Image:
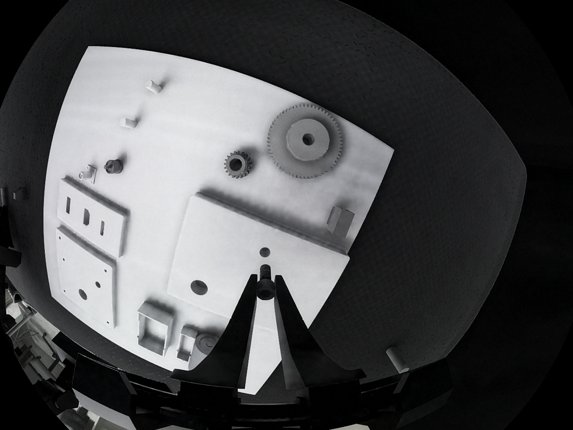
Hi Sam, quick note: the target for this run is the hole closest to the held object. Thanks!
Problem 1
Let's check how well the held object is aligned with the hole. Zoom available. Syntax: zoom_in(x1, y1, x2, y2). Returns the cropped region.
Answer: zoom_in(210, 210, 310, 310)
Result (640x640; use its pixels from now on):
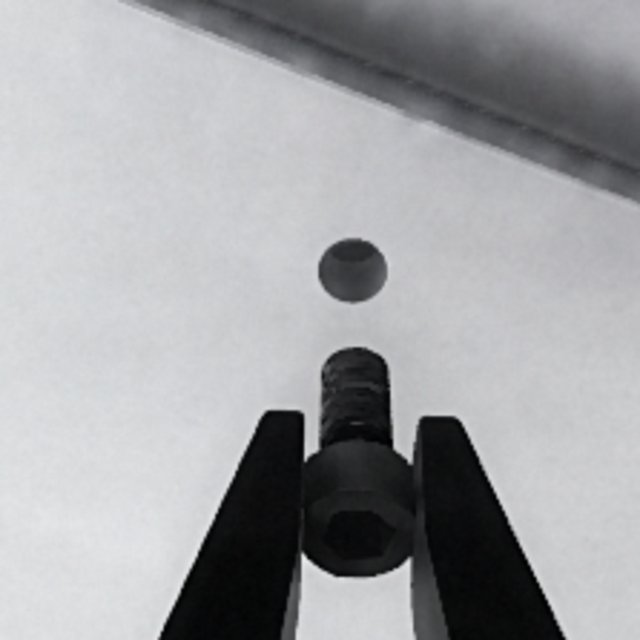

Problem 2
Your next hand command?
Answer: Tilt the held object's back end 8 degrees to the near side, pivoting on its leading end. Move the held object 2.3 mm to the near side. Then slide it straight in.

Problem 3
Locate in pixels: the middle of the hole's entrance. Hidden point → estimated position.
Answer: (353, 271)

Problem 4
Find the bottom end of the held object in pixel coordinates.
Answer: (354, 372)

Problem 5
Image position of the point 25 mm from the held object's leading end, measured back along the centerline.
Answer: (357, 514)

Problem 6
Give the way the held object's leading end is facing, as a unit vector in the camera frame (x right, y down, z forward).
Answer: [-0.10, -0.36, 0.93]

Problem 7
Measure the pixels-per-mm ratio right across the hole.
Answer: 7.6

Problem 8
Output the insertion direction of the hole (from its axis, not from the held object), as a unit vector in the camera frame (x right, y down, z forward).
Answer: [-0.10, -0.22, 0.97]

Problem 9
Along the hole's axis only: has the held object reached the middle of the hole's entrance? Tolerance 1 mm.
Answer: no

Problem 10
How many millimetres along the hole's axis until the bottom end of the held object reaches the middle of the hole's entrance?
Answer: 24.6 mm

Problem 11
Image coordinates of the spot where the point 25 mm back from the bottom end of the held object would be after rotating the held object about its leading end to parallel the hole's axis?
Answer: (357, 486)

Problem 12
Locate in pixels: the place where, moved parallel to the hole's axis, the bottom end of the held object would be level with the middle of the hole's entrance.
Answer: (353, 287)

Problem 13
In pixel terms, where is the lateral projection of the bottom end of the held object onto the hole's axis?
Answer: (354, 354)
